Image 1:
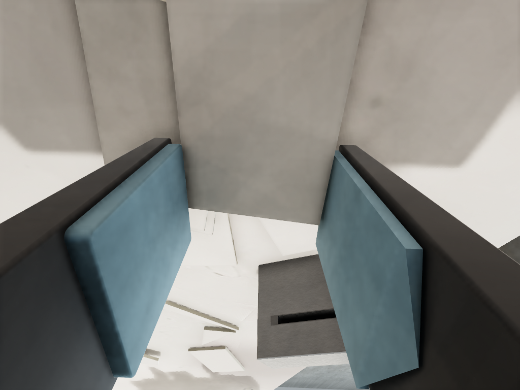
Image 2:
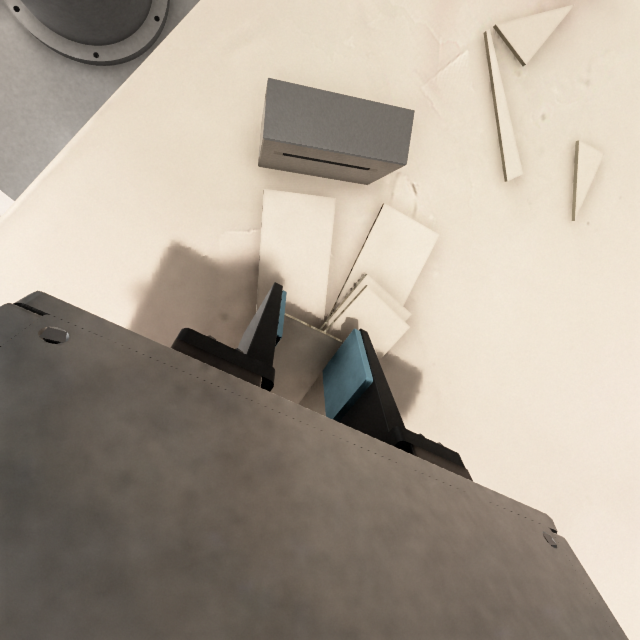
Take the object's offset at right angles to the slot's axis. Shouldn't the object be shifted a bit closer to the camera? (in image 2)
Yes

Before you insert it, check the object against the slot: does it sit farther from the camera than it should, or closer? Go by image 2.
Farther

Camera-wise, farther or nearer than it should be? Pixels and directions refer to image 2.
Farther

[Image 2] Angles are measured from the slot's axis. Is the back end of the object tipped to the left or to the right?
left

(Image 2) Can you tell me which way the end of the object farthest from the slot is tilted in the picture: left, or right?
Left

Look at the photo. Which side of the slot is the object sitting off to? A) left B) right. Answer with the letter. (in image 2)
B

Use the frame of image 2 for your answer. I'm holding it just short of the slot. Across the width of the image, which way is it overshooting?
To the right.

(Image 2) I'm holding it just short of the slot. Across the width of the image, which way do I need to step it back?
To the left.

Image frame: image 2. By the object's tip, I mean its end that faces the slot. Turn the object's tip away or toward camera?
away

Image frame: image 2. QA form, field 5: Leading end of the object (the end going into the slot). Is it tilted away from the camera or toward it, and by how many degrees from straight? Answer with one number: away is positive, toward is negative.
-12°
